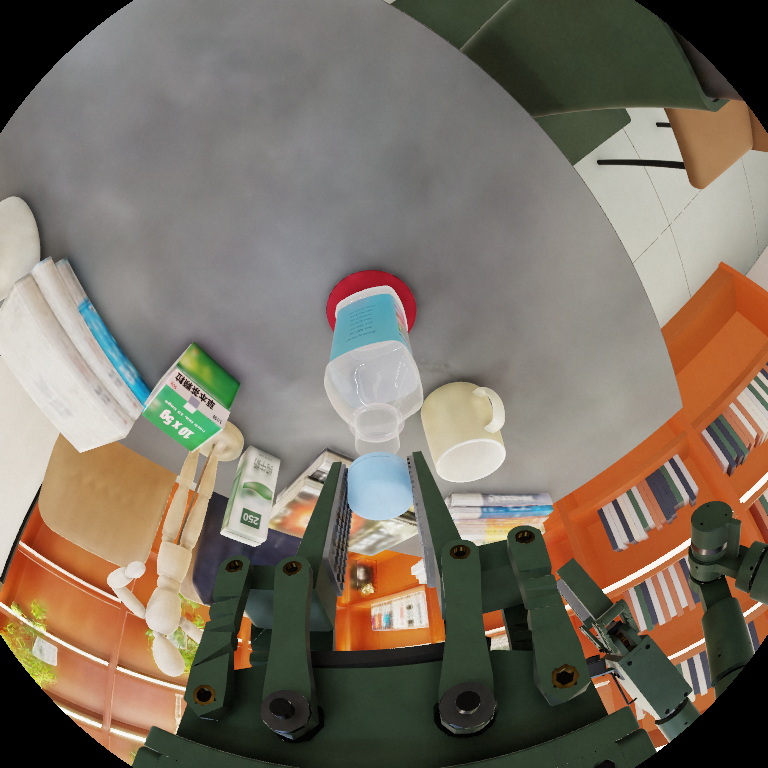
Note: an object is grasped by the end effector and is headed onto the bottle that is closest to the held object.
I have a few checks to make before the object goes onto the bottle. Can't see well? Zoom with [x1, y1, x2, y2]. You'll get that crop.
[320, 360, 480, 520]
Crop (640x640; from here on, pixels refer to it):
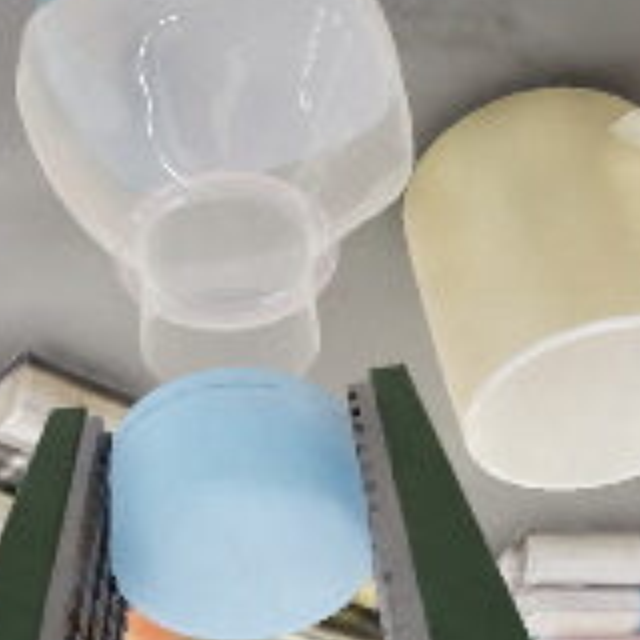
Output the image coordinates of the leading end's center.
(235, 455)
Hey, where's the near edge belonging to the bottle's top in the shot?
(222, 175)
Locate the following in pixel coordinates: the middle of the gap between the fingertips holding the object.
(239, 477)
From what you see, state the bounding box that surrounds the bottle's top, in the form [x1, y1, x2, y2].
[113, 176, 338, 331]
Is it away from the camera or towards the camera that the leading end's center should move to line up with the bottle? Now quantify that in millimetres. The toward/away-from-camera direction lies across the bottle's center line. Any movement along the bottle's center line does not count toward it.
3.6 mm away
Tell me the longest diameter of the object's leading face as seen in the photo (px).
248
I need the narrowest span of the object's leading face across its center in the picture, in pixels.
169
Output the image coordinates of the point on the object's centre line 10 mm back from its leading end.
(239, 514)
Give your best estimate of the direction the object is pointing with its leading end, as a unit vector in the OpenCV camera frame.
[-0.06, -0.50, 0.86]
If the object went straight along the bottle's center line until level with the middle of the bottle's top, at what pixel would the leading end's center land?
(225, 242)
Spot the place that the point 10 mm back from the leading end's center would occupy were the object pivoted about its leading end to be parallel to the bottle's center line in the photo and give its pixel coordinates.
(238, 522)
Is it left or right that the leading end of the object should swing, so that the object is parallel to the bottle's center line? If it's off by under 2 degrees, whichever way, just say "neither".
neither
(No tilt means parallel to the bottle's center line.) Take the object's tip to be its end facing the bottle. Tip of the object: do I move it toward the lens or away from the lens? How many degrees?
Toward the lens, 9°
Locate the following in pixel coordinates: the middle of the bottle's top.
(226, 258)
